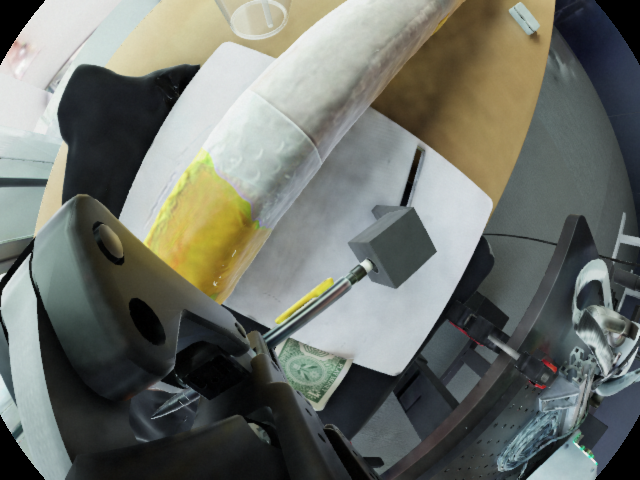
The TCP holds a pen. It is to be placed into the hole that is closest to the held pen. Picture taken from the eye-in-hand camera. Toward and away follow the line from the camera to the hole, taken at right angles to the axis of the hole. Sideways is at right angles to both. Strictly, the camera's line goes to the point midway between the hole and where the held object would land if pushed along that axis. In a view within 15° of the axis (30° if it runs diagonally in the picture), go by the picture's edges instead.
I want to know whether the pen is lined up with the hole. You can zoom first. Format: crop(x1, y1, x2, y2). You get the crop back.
crop(300, 220, 400, 320)
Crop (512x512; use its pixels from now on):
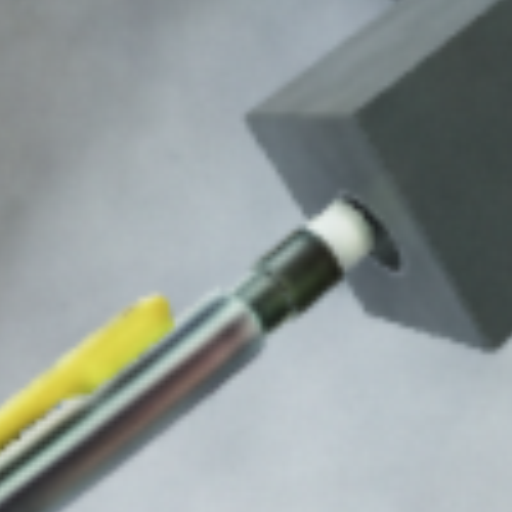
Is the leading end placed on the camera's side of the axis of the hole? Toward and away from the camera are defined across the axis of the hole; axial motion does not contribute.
yes
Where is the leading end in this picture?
(355, 223)
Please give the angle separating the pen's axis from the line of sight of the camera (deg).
66 degrees
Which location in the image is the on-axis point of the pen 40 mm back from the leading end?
(55, 464)
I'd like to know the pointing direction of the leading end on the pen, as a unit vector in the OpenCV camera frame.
[0.77, -0.55, 0.32]
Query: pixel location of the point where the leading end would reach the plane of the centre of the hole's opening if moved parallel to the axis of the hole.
(368, 213)
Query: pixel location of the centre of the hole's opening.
(370, 234)
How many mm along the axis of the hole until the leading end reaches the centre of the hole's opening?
1.8 mm
